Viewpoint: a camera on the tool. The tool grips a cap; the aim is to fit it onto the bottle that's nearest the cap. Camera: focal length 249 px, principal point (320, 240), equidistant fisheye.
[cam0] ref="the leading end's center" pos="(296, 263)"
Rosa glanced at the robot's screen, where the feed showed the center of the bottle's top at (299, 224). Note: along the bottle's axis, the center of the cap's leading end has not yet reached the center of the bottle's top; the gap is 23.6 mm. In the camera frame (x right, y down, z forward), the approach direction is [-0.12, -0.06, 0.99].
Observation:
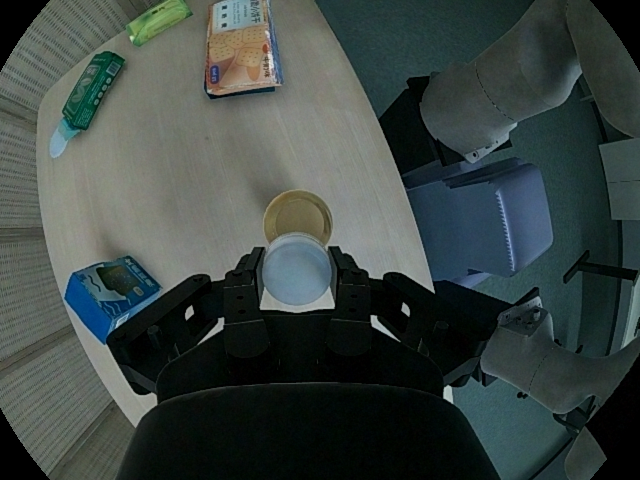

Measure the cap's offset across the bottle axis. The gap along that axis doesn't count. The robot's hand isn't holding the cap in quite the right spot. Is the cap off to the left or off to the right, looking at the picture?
It's off to the left.

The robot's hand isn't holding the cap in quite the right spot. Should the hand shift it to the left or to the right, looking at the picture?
It should shift it to the right.

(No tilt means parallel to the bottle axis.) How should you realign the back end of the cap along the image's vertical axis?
Tilt it up

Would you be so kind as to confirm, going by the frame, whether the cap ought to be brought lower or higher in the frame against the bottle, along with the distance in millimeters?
Higher, 24.2 mm

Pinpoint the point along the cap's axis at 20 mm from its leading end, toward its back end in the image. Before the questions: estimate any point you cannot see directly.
(296, 277)

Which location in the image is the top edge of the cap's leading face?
(296, 231)

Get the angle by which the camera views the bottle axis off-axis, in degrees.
2.0 deg

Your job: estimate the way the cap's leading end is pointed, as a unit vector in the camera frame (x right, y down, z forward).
[-0.10, -0.30, 0.95]

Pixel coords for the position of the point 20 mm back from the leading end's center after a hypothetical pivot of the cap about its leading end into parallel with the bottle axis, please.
(297, 268)

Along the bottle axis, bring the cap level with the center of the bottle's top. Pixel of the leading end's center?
(295, 258)
